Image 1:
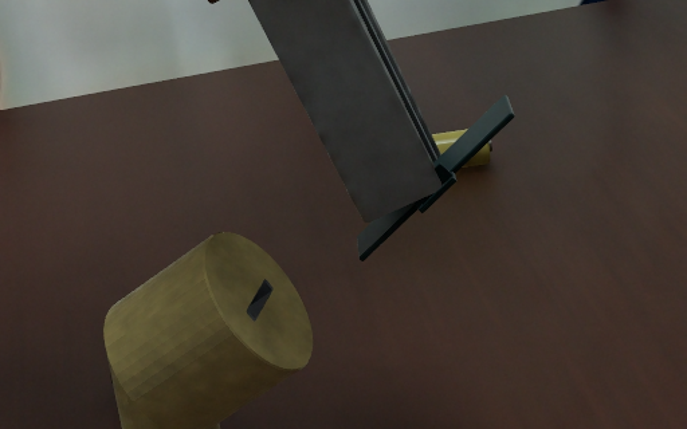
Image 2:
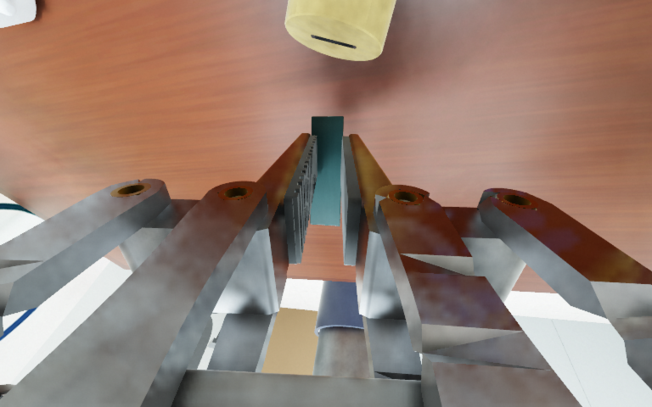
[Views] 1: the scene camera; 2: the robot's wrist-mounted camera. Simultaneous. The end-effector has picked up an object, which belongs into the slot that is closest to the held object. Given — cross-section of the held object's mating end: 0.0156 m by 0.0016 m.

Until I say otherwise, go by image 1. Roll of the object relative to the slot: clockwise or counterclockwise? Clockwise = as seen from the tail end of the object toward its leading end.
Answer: counterclockwise
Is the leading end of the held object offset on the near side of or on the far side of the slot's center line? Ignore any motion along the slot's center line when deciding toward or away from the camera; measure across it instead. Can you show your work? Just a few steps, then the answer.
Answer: Image 1: leading end at [359, 249], slot at [259, 299]
Image 2: leading end at [327, 116], slot at [333, 41]
Let g be the gap along the axis, d the offset away from image 1's camera, and s the offset downward in image 1
s ≈ 3.6 mm
In image 1 it looks 28.1 mm out along the axis: 0.88 g + 0.47 d = 28.1
In image 2 it looks 4.7 mm across the axis (right is positive): 0.99 d - 0.12 s = 4.7
Solving: g = 29.2 mm, d = 5.2 mm
Answer: far side
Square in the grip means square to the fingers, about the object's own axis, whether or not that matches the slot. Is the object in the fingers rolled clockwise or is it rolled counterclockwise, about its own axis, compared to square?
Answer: counterclockwise
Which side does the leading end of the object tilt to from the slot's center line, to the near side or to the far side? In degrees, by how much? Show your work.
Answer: If it were straight, the object would be seen about 65° from end-on
It's seen about 76° from end-on
Its tail end leans 76 - 65 = 11° to the far side, so its leading end points to the near side
Answer: 11° to the near side
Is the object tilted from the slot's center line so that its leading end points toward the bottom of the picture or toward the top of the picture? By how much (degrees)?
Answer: 9° down
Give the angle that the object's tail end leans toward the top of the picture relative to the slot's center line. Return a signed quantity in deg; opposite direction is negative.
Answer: 9
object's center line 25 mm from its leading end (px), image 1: [428, 182]
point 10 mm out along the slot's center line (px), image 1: [288, 280]
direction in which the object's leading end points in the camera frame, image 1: [-0.70, 0.68, 0.23]
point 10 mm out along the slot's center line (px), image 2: [328, 67]
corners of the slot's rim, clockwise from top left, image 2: [313, 35], [353, 45], [353, 48], [314, 38]
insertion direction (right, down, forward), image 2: [0.24, -0.93, -0.28]
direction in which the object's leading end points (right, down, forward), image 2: [0.02, -0.99, -0.17]
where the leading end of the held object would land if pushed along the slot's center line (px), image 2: [343, 48]
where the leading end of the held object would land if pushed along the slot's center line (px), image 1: [275, 306]
